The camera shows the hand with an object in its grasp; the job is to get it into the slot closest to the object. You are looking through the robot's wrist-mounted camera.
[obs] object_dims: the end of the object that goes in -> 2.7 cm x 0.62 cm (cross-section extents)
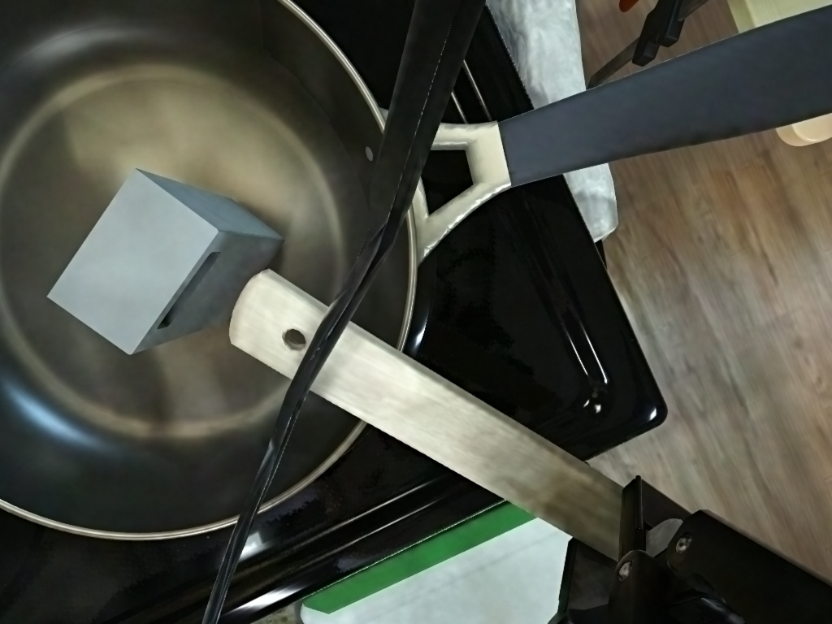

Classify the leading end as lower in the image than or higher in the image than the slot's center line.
Higher
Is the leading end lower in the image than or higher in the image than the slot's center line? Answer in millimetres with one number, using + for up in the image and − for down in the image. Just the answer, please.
6
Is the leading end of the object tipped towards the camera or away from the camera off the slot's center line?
Away
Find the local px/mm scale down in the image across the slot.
3.4
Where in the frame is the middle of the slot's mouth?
[189, 290]
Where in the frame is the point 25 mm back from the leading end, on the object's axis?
[310, 342]
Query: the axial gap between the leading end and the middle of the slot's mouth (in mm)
13
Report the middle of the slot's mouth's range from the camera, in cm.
16.2 cm
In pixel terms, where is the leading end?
[239, 300]
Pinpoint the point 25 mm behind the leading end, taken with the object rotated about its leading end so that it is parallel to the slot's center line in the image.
[306, 349]
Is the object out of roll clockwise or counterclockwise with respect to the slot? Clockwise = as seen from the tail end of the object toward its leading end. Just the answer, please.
Counterclockwise
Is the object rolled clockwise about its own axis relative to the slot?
No
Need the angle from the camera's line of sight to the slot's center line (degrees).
73
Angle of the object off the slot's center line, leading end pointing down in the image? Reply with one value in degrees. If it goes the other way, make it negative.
5
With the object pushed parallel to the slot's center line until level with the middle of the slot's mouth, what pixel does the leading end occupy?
[203, 273]
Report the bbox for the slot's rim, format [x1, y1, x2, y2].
[155, 251, 221, 330]
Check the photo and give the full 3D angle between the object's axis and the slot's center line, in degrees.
7
